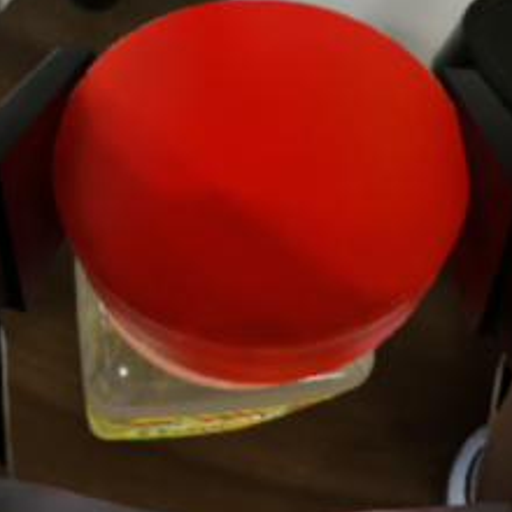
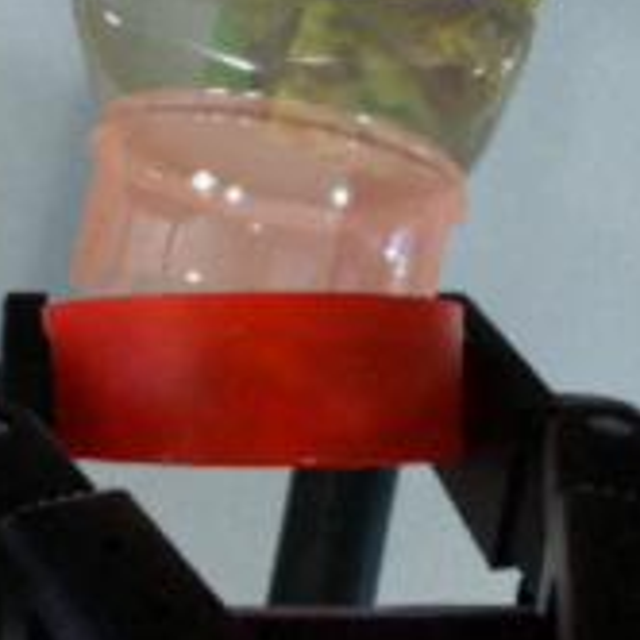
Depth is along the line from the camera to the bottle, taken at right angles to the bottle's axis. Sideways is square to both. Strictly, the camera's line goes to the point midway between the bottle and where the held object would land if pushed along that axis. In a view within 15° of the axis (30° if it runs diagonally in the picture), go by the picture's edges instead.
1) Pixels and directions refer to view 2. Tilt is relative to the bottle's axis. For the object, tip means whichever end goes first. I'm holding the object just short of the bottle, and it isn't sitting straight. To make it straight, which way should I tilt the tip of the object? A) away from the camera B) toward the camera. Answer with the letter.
A
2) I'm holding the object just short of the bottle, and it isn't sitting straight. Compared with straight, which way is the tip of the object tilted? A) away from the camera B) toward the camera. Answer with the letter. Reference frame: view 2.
B
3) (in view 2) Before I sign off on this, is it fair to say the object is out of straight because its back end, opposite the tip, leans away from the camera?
Yes
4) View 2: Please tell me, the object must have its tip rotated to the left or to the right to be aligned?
To the right.
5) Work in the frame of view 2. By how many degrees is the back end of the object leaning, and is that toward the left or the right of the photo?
12°, toward the right.
